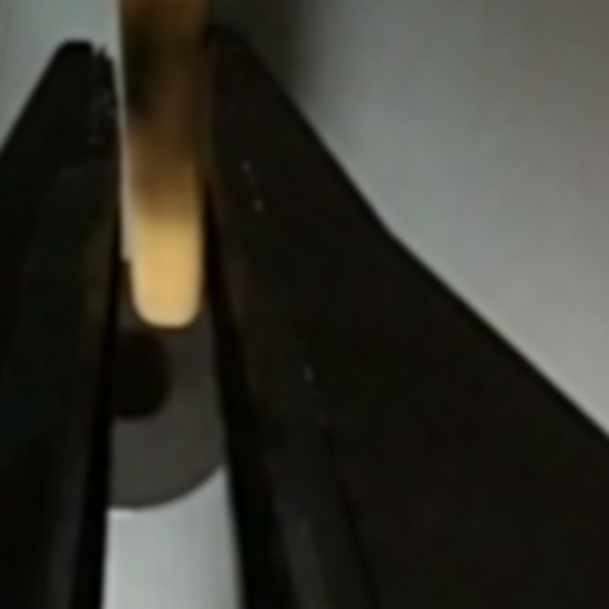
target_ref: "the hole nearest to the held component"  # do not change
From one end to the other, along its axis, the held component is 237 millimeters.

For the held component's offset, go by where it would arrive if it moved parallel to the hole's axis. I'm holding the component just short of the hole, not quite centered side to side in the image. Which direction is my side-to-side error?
Rightward.
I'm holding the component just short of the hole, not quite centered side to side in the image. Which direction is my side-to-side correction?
Leftward.
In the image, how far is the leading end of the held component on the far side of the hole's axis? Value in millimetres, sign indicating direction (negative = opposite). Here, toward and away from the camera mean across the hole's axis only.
2.4
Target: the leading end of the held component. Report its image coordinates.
[167, 296]
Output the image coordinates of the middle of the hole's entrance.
[126, 373]
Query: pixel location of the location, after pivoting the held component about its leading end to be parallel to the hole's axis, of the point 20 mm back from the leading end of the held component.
[163, 181]
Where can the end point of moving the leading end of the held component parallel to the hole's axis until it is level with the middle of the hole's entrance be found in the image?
[169, 349]
